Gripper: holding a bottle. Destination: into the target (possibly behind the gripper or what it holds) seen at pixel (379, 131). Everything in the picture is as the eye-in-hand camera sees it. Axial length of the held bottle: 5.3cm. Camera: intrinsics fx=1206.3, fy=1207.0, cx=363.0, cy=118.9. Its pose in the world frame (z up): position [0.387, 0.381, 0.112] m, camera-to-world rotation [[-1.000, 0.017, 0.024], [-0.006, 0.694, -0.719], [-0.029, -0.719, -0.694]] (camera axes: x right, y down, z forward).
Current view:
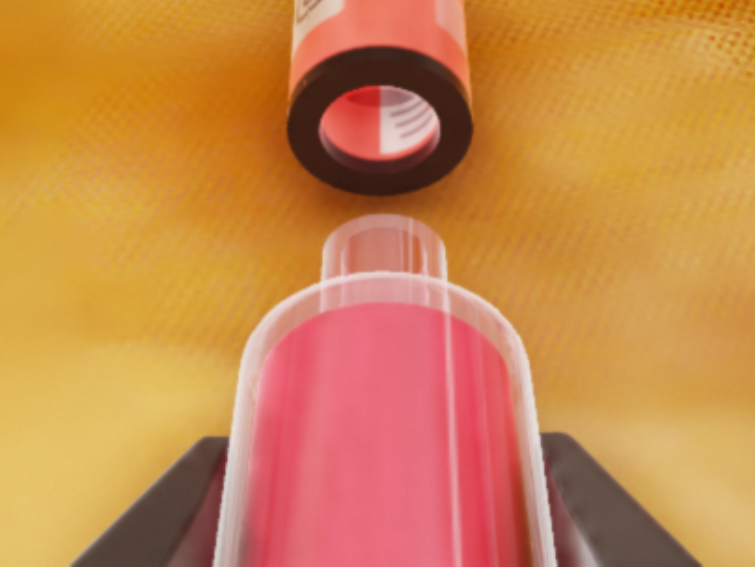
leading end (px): (384, 255)
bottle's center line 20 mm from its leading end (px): (384, 416)
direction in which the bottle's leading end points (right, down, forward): [0.01, -0.67, 0.74]
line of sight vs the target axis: 43 degrees
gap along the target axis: 18 mm
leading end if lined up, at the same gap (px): (380, 246)
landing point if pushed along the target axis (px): (383, 141)
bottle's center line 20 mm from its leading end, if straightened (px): (385, 417)
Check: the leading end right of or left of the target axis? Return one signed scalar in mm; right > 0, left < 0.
0
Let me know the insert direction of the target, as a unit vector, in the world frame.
[0.00, -1.00, -0.03]
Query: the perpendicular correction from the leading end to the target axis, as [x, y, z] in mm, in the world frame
[0.3, 0.0, 1.6]
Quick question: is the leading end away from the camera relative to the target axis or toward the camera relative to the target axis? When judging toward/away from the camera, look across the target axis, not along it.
away
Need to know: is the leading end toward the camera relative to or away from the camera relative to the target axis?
away
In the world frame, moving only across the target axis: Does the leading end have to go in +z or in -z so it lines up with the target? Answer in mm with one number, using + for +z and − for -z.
2
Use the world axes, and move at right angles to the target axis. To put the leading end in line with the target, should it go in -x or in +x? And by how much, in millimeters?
0 mm
